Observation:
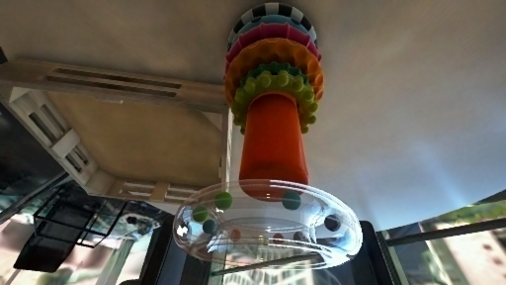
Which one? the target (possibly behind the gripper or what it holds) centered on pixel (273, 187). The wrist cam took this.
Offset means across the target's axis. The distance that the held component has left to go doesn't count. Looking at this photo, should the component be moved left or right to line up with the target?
It should be moved right.
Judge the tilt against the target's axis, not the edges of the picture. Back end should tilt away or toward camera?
toward
